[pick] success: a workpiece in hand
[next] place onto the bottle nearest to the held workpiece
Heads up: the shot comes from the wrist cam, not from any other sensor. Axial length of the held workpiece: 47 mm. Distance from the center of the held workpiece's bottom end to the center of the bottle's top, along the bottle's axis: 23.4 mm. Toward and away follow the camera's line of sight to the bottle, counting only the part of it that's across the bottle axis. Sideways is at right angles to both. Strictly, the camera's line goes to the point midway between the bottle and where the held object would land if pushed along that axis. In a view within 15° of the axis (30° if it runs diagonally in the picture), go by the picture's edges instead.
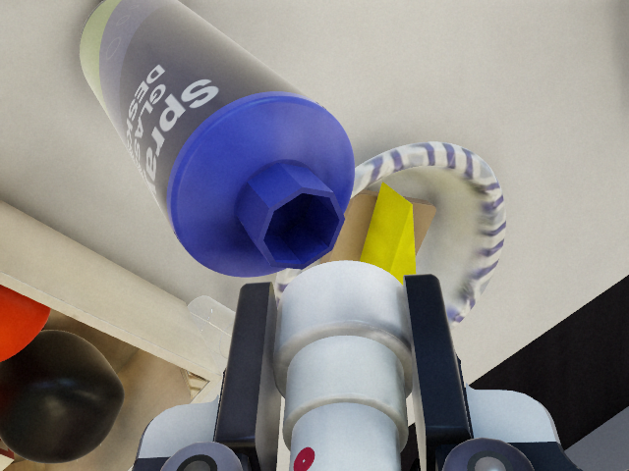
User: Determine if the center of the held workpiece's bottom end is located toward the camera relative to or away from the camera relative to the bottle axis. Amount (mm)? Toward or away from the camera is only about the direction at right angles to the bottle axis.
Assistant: away, 4 mm
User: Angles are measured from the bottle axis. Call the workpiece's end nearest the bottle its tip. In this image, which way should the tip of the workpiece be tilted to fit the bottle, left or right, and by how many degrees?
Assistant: Left, 25 degrees
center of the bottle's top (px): (303, 230)
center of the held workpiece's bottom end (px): (344, 312)
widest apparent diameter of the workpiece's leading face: 133 px
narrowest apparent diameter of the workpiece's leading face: 99 px
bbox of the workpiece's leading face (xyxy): [277, 259, 410, 358]
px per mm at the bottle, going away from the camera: 3.3
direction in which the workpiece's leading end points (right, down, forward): [0.02, -0.58, 0.82]
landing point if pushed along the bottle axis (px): (296, 255)
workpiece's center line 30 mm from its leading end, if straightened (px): (429, 412)
